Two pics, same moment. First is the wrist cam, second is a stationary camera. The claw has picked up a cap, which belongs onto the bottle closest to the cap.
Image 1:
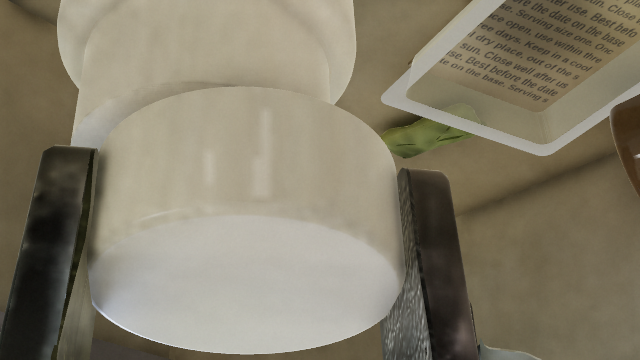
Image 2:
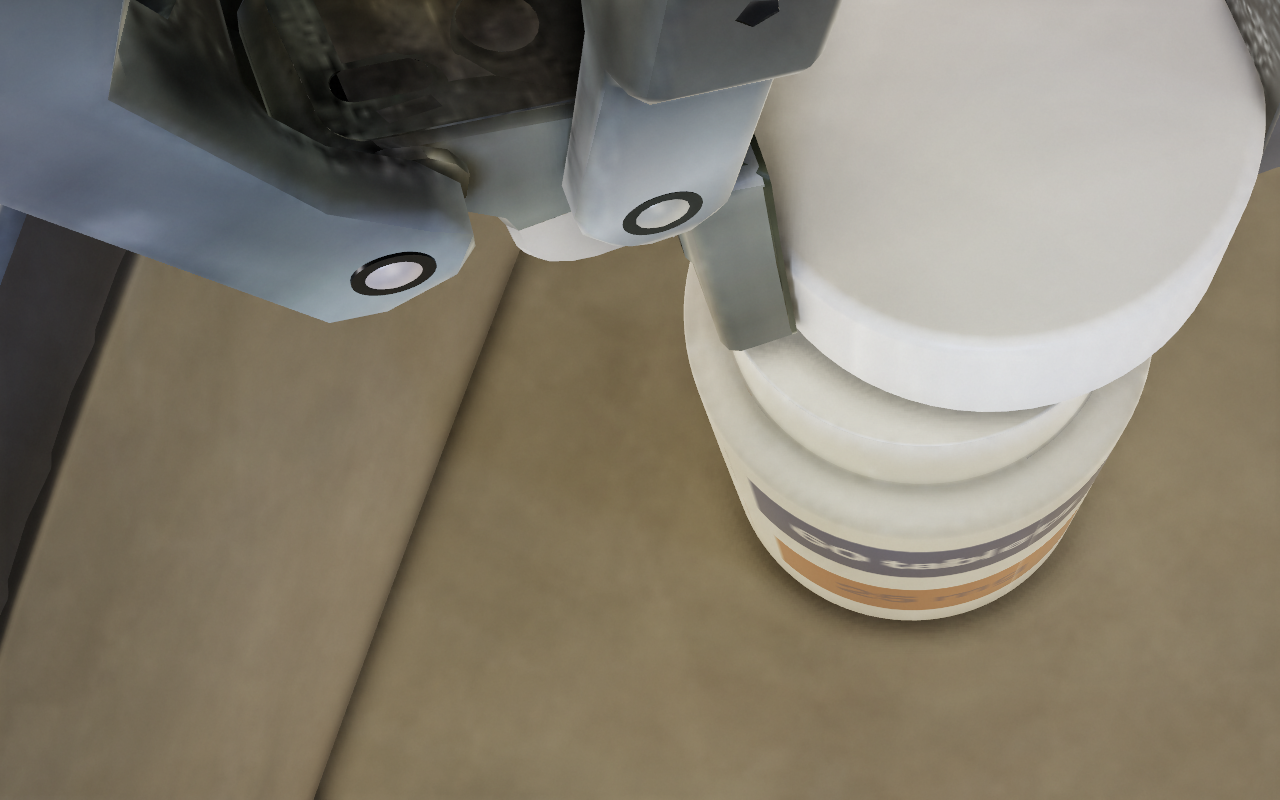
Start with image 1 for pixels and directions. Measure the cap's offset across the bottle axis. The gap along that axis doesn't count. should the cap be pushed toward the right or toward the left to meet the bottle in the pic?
toward the left
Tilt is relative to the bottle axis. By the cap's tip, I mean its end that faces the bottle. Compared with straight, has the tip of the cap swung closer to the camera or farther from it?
farther
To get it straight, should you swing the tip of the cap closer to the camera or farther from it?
closer
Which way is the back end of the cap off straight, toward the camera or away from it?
Toward the camera, by 1.8°.
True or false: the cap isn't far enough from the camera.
True
